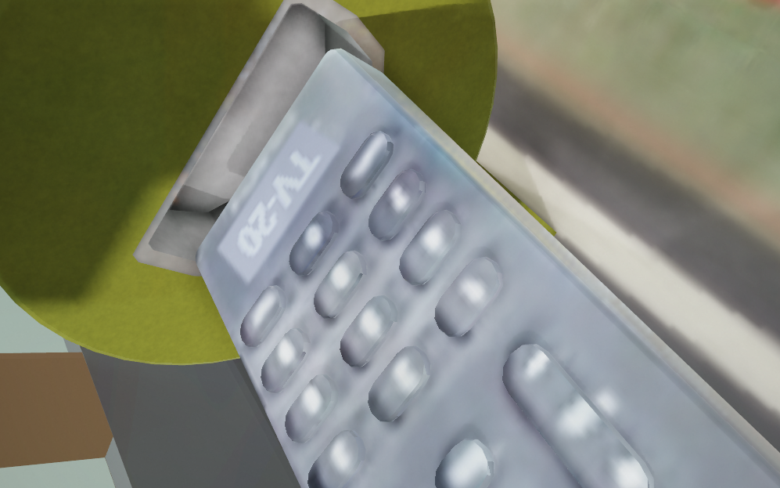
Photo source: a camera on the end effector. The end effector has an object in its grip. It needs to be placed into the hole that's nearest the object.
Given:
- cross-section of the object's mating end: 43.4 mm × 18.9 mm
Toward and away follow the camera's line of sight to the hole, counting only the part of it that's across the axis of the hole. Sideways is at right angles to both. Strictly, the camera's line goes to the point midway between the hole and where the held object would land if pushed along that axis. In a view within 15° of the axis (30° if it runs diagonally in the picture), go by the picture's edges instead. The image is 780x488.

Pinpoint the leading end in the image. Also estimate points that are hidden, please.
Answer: (303, 174)
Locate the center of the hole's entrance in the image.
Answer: (272, 152)
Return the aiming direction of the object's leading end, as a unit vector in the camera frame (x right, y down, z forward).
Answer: [-0.44, -0.59, 0.67]
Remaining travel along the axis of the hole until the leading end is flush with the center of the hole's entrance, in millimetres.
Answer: 7 mm
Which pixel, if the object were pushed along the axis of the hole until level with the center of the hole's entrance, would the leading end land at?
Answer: (285, 153)
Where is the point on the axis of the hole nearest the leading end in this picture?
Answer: (289, 173)
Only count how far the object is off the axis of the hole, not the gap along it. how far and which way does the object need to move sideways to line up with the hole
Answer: 2 mm left
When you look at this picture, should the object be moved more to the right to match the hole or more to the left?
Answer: left
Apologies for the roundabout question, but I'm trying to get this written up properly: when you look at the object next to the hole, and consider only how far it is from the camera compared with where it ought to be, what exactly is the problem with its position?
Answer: It's too far from the camera
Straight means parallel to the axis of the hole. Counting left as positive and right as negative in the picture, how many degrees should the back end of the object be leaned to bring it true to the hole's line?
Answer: -4°
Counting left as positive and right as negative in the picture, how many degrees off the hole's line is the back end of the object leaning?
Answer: 4°
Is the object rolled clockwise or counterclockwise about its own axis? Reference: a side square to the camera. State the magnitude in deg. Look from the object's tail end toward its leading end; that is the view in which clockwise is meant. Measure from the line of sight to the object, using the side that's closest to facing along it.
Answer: Counterclockwise, 26 degrees
